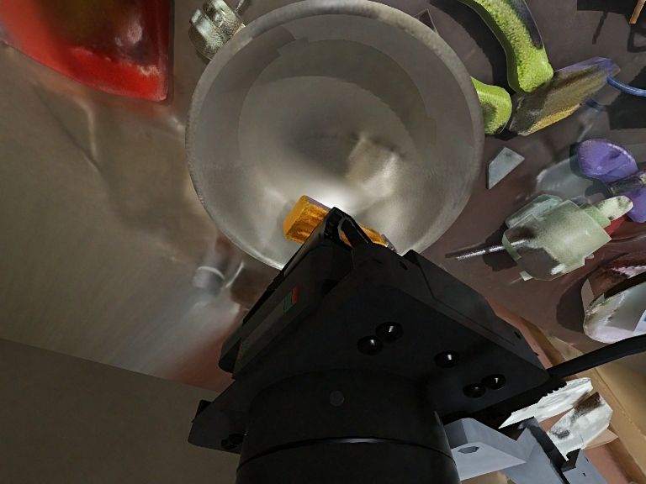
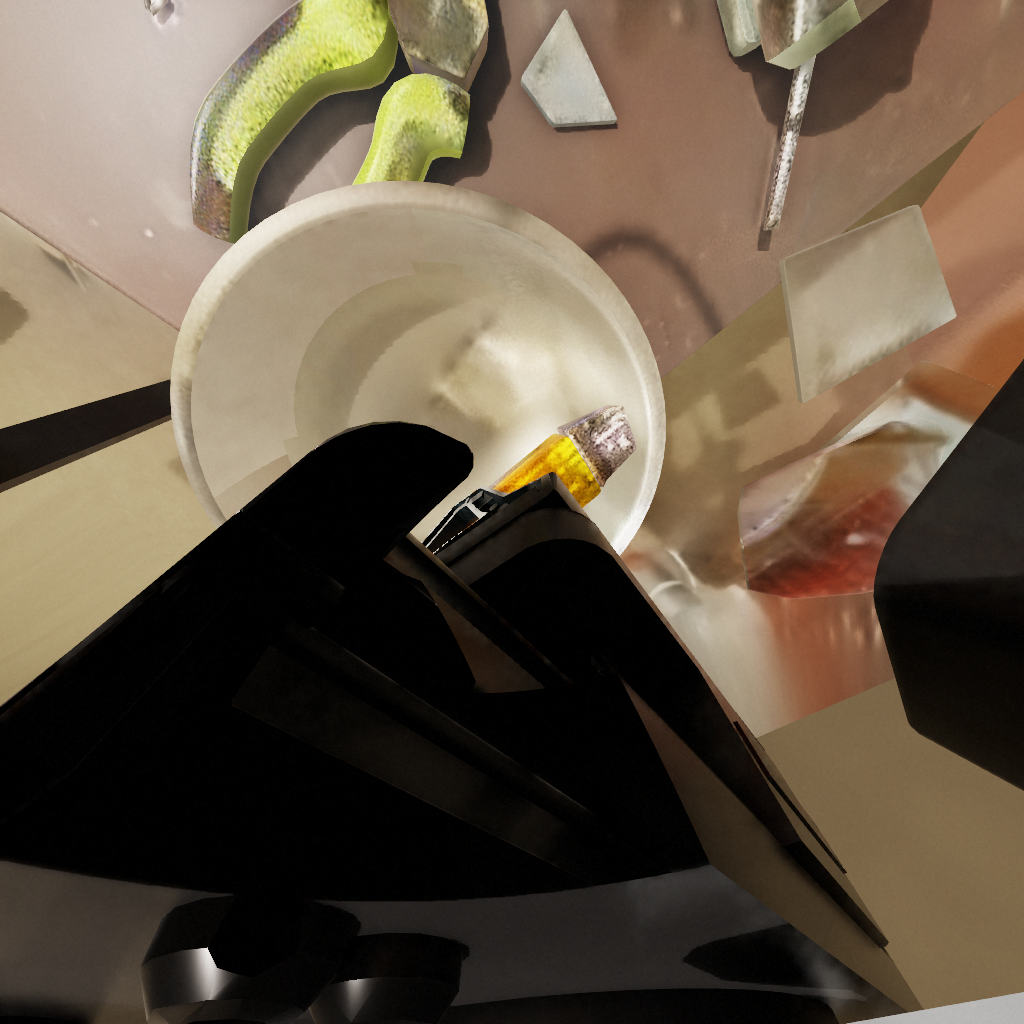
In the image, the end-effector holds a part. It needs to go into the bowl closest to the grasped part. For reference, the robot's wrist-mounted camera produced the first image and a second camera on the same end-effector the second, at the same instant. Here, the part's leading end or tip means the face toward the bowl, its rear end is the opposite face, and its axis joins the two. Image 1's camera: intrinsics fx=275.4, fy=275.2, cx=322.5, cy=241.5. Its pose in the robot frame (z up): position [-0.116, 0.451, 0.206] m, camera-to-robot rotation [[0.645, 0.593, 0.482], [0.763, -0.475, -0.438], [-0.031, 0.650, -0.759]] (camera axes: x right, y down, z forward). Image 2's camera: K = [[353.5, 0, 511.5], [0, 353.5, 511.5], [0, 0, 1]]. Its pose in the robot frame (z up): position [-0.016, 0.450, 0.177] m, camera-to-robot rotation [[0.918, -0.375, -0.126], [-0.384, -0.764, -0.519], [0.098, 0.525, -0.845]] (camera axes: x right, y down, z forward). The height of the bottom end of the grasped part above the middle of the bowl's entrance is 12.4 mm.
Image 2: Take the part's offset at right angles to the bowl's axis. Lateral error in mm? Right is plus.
29.8 mm
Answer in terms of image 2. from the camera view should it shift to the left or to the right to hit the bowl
to the left
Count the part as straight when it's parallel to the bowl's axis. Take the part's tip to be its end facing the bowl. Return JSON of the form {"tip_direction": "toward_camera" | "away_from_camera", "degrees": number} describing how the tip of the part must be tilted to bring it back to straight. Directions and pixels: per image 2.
{"tip_direction": "toward_camera", "degrees": 13.8}
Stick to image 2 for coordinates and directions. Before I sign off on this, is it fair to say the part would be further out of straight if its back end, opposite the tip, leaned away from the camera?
No
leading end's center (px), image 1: (345,234)
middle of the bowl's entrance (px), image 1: (332,185)
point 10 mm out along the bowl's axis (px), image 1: (331,193)
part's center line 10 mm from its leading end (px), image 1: (350,244)
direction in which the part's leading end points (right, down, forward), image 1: [-0.23, -0.66, 0.72]
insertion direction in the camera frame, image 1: [0.03, -0.65, 0.76]
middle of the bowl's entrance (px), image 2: (443,485)
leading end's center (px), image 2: (526,496)
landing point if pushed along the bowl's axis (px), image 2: (522,481)
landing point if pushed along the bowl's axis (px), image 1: (345,223)
